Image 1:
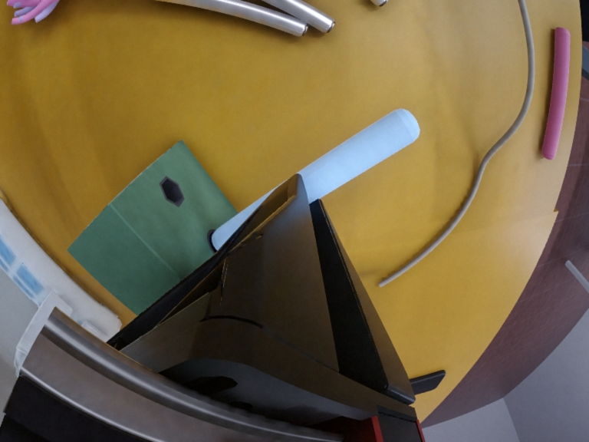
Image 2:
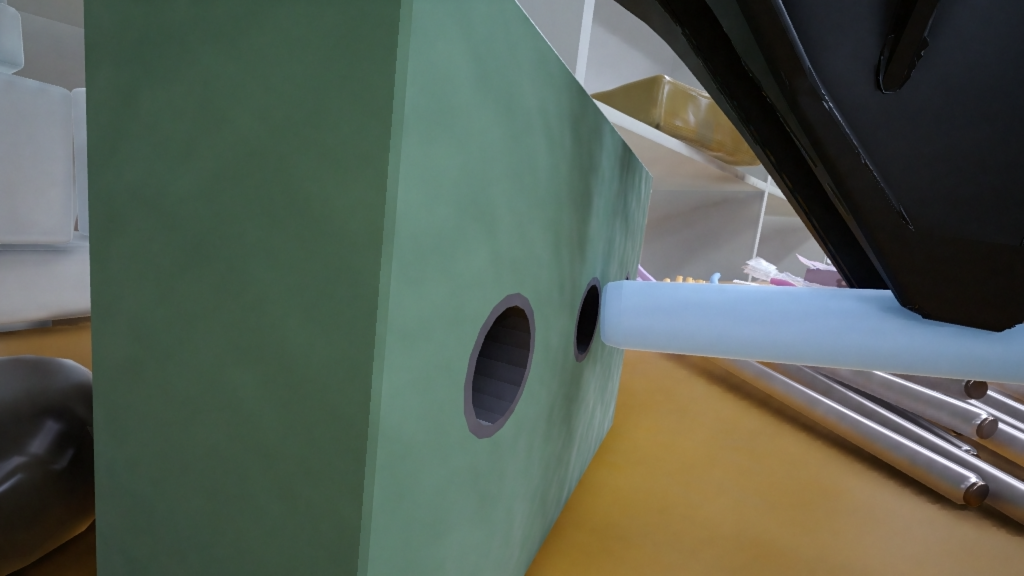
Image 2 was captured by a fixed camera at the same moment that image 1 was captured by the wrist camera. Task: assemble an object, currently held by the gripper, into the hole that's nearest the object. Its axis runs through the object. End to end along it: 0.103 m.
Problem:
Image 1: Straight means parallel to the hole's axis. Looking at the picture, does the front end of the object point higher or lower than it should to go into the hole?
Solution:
lower
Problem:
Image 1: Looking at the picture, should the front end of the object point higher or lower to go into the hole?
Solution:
higher
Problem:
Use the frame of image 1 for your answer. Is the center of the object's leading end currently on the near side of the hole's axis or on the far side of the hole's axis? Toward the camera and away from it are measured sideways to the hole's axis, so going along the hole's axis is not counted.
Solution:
near side
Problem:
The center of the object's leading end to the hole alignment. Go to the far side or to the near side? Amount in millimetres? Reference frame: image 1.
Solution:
far side, 1.9 mm
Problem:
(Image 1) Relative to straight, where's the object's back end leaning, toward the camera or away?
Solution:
It's leaning toward the camera.
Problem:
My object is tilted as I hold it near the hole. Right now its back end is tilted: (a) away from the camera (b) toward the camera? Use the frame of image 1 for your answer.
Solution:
b
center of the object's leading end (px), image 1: [220, 243]
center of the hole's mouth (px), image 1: [218, 244]
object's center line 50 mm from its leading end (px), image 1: [300, 190]
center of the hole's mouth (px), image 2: [588, 319]
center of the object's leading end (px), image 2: [603, 313]
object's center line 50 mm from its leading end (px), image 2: [932, 333]
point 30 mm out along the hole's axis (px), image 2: [768, 357]
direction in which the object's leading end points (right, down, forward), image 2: [-0.95, -0.05, 0.30]
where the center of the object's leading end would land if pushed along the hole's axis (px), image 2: [591, 310]
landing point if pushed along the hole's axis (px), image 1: [216, 245]
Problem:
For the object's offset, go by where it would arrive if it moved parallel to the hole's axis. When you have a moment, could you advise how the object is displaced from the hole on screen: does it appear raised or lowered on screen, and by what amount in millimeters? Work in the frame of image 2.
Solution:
Raised, 1.8 mm
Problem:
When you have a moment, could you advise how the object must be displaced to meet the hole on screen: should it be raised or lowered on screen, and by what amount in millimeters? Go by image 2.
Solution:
Lowered, 1.8 mm
